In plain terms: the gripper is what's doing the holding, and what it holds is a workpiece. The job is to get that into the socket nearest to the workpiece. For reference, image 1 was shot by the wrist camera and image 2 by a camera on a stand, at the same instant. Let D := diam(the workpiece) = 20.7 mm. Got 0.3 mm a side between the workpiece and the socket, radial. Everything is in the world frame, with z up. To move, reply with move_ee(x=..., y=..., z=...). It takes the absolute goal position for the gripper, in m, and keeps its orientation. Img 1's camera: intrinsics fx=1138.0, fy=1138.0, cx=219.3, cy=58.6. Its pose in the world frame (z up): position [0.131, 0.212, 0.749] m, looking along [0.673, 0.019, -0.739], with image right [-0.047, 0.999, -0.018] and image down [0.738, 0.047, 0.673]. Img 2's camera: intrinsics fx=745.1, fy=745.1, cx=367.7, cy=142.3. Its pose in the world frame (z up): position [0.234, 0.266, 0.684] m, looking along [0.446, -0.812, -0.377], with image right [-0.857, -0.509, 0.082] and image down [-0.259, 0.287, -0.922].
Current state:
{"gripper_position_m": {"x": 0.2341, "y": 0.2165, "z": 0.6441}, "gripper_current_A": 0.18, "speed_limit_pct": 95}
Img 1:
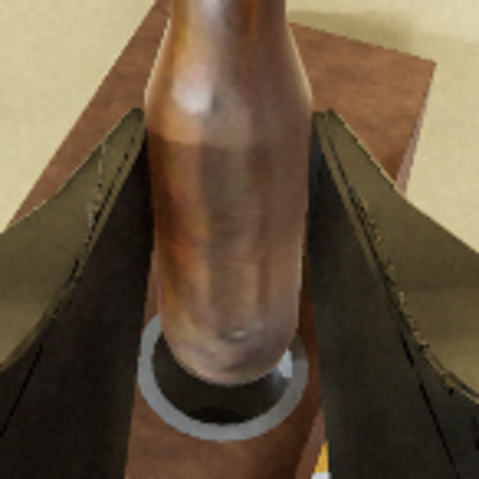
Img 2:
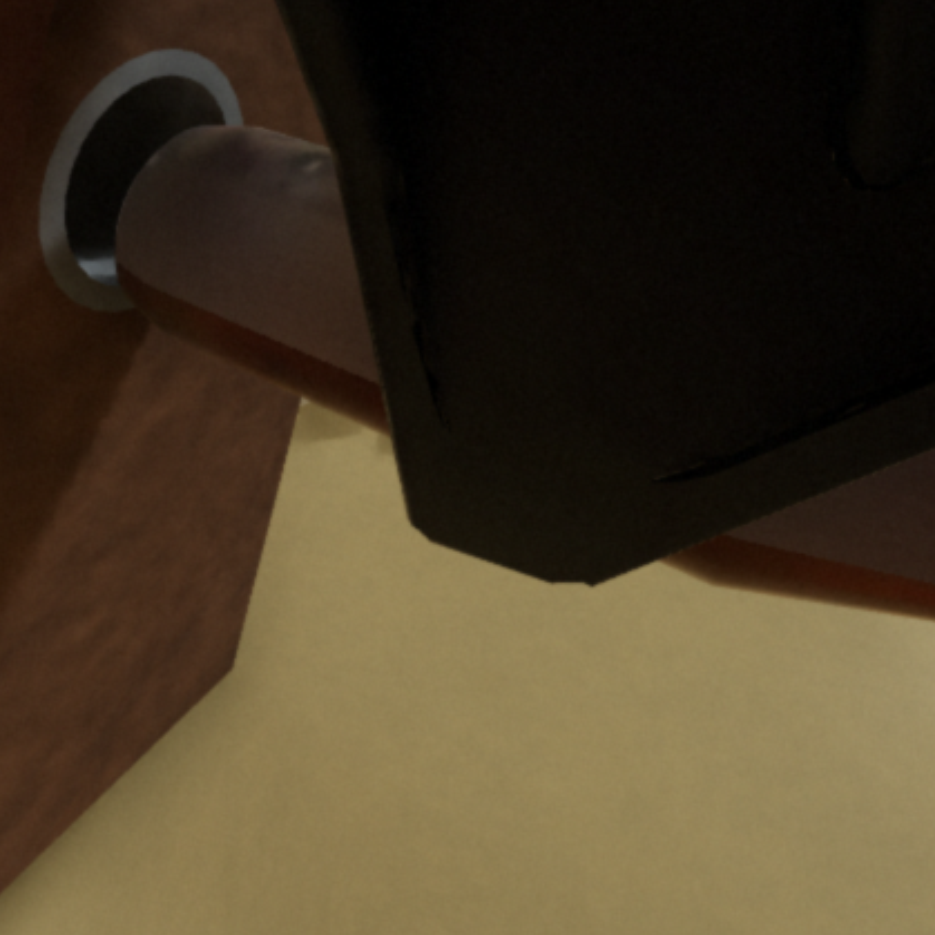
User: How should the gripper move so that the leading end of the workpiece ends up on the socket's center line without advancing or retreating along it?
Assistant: move_ee(x=0.2341, y=0.2156, z=0.6463)

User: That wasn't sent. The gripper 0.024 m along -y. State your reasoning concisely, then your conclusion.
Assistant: Now at {"x": 0.2341, "y": 0.2165, "z": 0.6441}
Move by {"x": 0.0000, "y": -0.0240, "z": 0.0000}
x: 0.2341 + 0.0000 = 0.2341
y: 0.2165 - 0.0240 = 0.1925
z: 0.6441 + 0.0000 = 0.6441
So: move_ee(x=0.2341, y=0.1925, z=0.6441)
